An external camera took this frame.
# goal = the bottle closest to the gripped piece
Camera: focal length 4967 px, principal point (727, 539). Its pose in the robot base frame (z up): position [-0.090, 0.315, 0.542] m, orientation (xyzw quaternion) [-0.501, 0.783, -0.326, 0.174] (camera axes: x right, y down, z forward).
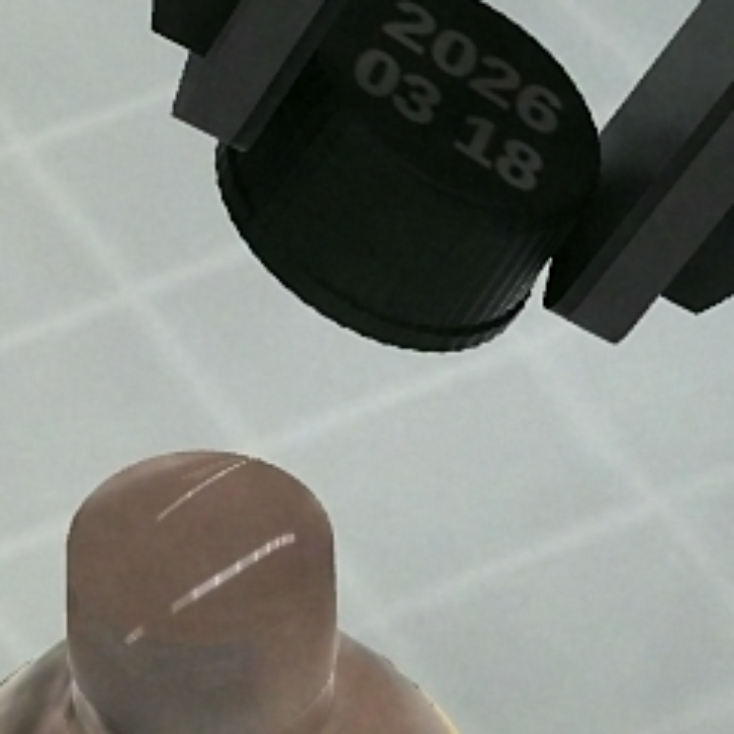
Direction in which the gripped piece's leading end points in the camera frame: [-0.51, 0.61, 0.61]
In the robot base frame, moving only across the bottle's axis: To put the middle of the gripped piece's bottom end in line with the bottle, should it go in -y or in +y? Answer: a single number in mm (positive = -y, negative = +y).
-14
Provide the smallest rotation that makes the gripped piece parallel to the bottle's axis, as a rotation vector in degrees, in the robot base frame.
[-25, 11, 0]
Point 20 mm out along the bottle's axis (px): (195, 394)
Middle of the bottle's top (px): (200, 545)
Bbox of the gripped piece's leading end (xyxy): [212, 87, 523, 354]
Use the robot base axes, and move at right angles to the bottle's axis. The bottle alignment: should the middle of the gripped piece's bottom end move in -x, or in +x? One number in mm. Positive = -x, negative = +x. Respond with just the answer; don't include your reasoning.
-6
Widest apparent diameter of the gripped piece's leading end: 352 px
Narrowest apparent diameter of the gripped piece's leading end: 212 px
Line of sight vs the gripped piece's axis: 53°
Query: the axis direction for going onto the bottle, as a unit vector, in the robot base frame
[0.00, 0.00, -1.00]
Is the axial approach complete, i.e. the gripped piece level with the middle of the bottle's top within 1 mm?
No
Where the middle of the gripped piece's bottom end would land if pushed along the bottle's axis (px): (369, 544)
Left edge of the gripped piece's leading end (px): (212, 161)
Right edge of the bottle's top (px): (336, 544)
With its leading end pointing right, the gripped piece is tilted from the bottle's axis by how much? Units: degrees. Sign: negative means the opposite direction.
-27
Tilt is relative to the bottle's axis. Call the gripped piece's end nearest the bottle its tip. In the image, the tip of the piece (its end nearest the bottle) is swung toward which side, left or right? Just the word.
left
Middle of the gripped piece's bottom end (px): (370, 219)
